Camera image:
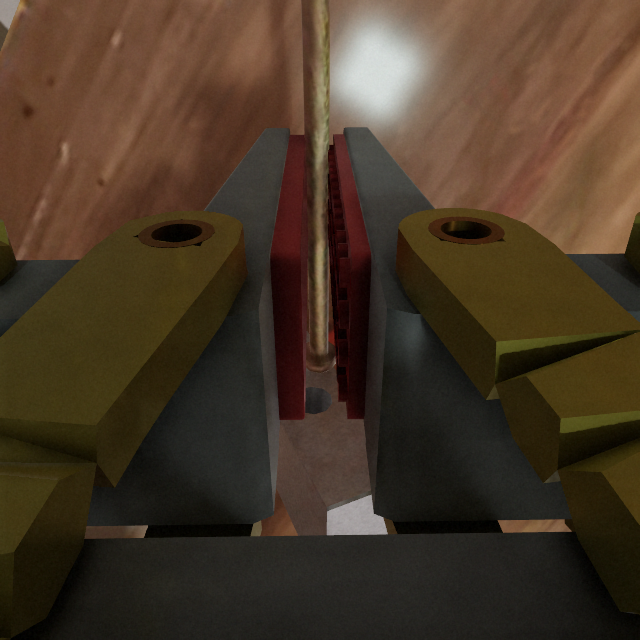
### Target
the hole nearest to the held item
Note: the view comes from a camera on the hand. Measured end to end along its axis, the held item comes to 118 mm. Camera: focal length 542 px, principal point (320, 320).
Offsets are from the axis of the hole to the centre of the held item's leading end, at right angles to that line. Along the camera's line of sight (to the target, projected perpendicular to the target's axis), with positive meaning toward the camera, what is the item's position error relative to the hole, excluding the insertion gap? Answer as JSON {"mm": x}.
{"mm": -0.7}
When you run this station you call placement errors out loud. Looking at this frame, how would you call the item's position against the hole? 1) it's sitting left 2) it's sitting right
2
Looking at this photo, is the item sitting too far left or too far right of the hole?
It's sitting too far right.
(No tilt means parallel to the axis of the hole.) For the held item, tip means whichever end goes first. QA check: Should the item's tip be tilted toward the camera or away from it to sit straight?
The tip should be tilted 7° toward the camera.
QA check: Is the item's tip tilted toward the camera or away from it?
The tip is tilted 7° away from the camera.
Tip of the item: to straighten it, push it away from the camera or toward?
Toward
